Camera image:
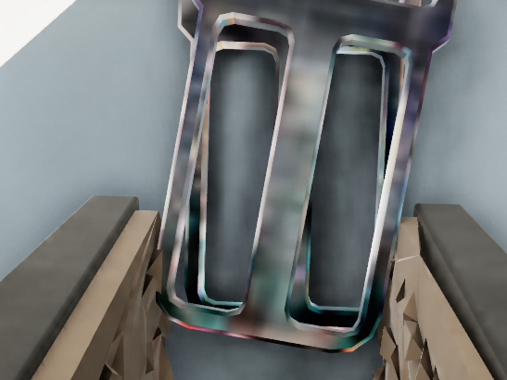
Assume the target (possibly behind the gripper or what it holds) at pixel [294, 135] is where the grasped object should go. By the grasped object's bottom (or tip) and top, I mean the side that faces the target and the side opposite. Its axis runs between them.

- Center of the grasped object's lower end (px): [298, 129]
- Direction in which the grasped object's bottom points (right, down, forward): [-0.02, -0.03, 1.00]
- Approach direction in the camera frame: [0.00, -0.12, 0.99]
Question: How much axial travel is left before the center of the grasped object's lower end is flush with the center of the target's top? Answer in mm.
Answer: Unclear from nearly end-on: roughly 0 to 10 mm. A look from the side would help.
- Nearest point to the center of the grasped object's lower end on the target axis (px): [294, 132]
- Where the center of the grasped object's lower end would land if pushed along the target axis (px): [298, 132]
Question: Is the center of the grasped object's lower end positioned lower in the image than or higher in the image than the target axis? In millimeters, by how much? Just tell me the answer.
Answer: 0.3 mm higher
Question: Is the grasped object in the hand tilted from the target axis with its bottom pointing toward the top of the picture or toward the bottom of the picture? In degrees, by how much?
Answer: 5° down
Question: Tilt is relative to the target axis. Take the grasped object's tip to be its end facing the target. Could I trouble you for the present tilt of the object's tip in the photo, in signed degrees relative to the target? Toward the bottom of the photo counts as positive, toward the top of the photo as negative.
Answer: +5°
